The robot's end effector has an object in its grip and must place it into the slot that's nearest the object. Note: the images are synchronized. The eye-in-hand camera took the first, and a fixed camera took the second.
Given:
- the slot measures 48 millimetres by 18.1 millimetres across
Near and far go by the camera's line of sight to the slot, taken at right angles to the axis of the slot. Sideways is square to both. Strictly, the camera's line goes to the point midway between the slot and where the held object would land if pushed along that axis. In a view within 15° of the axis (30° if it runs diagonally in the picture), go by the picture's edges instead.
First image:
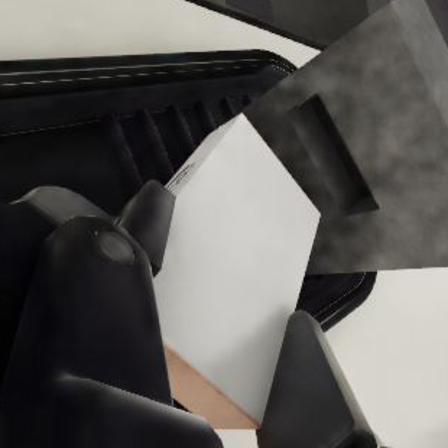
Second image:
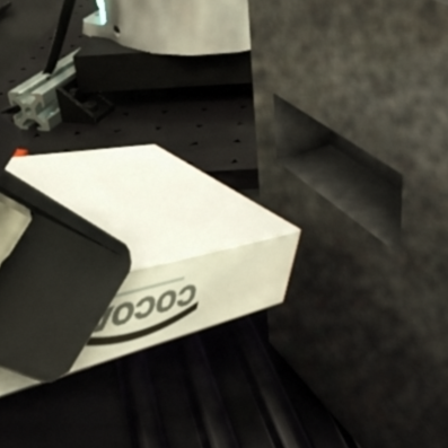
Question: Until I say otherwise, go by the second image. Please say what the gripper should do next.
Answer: Tilt the object's tail end 6° down in the image and 23° away from the camera, pivoting on its leading end. Shift the object 3 mm up in the image and 11 mm towards the camera. Then slide it straight in.
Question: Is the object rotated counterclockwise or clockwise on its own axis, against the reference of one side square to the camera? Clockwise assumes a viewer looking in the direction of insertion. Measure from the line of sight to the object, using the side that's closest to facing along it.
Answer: Clockwise
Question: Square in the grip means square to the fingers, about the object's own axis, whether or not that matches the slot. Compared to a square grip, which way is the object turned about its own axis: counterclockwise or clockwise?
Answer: Clockwise
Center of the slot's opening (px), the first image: (331, 159)
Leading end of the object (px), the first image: (266, 175)
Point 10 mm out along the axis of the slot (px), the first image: (316, 170)
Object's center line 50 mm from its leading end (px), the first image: (209, 285)
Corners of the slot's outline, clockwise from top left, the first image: (285, 112), (317, 92), (380, 209), (343, 217)
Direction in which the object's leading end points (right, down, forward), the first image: [0.30, -0.58, 0.76]
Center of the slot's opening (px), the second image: (331, 166)
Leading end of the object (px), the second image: (214, 217)
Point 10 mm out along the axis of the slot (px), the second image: (291, 179)
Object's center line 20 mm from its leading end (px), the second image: (139, 232)
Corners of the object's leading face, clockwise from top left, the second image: (155, 143), (302, 229), (283, 303), (142, 208)
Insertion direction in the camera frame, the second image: [0.86, -0.26, 0.44]
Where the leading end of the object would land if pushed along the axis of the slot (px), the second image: (312, 185)
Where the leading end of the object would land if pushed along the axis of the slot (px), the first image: (306, 147)
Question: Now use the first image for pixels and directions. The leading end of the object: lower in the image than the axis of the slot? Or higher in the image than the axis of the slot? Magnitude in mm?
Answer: Higher, 9 mm
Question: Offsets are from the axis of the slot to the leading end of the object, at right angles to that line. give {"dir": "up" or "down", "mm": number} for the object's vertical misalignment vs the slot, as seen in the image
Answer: {"dir": "up", "mm": 9}
